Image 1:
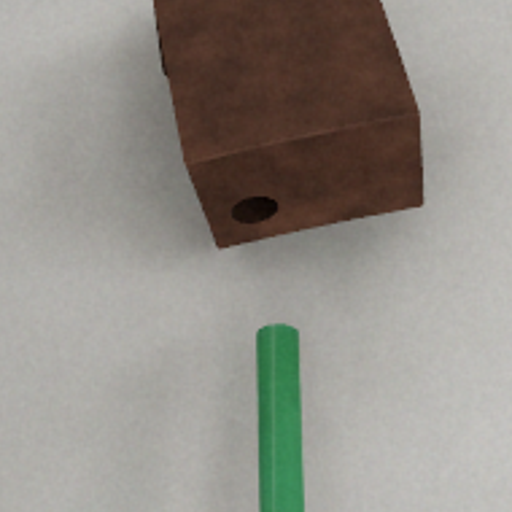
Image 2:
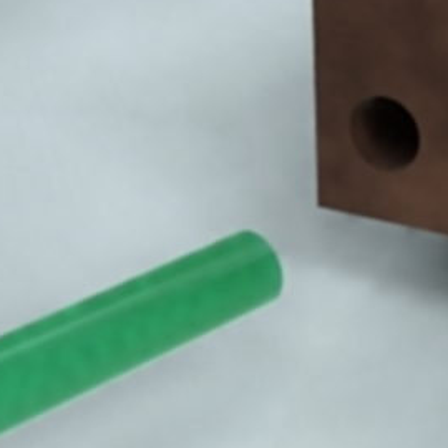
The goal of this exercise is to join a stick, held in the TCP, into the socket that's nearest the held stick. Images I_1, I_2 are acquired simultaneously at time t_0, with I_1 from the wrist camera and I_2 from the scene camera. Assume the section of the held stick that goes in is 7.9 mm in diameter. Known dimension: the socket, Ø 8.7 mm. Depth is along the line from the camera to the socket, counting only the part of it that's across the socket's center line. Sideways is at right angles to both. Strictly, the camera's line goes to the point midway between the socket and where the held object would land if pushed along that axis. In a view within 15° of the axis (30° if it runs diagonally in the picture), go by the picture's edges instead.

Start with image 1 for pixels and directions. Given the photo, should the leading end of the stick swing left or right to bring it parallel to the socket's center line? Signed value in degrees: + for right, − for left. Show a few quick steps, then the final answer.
Leading end at (277, 334)
30 mm back along its center line: (281, 485)
If it were straight, that would be at (308, 482)
The difference has a component of 27.1 px left
At about 5.85 px/mm, that's 27.1 / 5.85 = 4.6 mm
Its tail end leans asin(4.6 / 30) = 9° that way, so its leading end points right
=> -9

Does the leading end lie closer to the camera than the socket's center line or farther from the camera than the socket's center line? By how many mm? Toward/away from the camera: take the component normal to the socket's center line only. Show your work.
Image 1: leading end at (277, 334), socket at (254, 210)
Image 2: leading end at (253, 268), socket at (384, 133)
Let g be the gap along the axis, d the offset away from image 1's camera, and s the offset to the right in image 1
s ≈ -0.7 mm
In image 1 it looks 23.3 mm out along the axis: 0.81 g + 0.59 d = 23.3
In image 2 it looks 4.6 mm across the axis (down is positive): 0.78 d + 0.62 s = 4.6
Solving: g = 24.1 mm, d = 6.5 mm
=> farther, 6.5 mm

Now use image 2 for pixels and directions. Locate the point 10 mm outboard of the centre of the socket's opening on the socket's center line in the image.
(336, 162)

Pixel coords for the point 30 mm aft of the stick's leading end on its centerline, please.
(14, 379)

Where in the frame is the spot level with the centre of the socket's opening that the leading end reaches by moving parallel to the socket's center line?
(376, 187)

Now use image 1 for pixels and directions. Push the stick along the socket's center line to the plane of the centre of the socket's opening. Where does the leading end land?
(255, 229)
